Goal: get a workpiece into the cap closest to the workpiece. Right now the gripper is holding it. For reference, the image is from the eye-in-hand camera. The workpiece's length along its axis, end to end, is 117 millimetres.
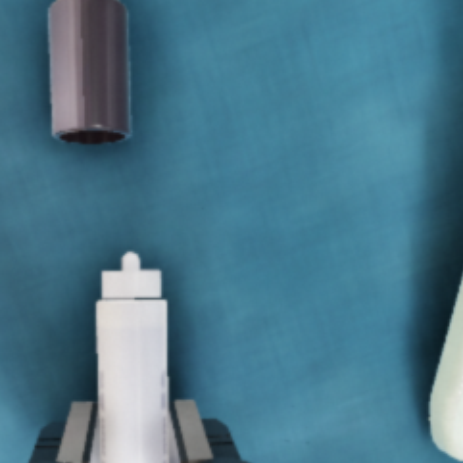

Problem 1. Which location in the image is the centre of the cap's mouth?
[92, 137]

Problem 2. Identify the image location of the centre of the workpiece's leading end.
[130, 252]

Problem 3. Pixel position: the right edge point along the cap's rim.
[125, 136]

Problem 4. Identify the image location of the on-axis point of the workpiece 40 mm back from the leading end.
[133, 418]

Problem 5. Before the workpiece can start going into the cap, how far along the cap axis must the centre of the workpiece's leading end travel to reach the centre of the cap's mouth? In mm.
25.9 mm

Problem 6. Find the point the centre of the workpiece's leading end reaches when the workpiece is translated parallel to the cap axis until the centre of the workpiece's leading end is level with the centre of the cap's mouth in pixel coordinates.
[128, 134]

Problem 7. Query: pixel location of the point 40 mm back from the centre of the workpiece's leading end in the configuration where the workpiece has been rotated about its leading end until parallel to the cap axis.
[133, 417]

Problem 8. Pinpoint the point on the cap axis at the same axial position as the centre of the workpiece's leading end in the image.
[96, 253]

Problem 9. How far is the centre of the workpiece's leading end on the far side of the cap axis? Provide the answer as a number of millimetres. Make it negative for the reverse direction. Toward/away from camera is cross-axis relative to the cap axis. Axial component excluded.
-2.0

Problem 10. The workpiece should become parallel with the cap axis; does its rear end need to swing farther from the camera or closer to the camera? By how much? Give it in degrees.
farther, 2.3 degrees

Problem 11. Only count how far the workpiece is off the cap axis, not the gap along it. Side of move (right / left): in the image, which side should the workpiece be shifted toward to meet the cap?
Left
